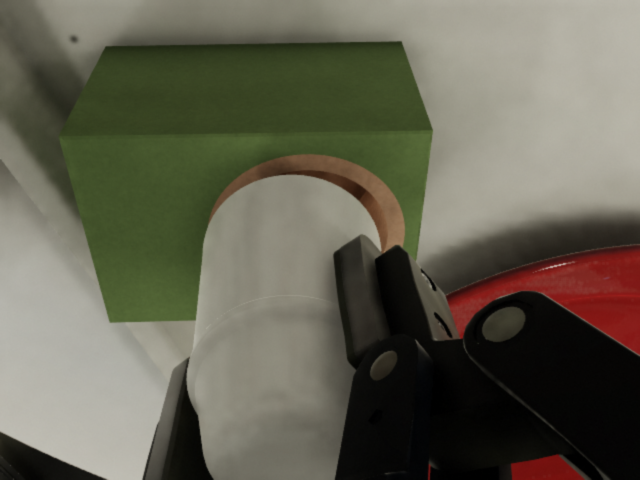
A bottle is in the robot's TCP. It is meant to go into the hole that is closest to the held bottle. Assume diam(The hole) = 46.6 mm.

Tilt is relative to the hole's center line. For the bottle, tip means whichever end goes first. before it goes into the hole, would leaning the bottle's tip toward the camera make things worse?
no
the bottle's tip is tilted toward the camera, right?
no
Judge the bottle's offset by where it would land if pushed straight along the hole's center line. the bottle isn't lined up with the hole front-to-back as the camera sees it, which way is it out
forward, toward the camera
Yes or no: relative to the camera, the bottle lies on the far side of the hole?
No
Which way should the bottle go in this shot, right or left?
It should go right.
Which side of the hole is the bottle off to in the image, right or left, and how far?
Left, 4.0 mm
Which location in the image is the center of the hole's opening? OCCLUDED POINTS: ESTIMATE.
[306, 238]
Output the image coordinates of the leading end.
[292, 254]
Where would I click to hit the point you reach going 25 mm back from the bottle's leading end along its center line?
[291, 311]
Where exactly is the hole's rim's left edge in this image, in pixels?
[225, 241]
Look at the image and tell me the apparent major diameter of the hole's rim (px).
162
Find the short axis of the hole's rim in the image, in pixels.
127
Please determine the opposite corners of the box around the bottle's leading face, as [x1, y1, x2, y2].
[204, 173, 380, 325]
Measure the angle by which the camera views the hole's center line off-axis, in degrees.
39
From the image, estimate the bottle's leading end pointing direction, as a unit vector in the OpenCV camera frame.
[-0.02, -0.50, 0.87]
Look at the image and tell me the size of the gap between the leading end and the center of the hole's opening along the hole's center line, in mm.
17.6
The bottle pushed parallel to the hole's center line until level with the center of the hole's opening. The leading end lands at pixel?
[291, 213]
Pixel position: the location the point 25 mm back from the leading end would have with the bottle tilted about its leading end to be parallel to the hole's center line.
[293, 324]
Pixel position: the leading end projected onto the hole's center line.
[308, 280]
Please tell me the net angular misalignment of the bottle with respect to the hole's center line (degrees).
9
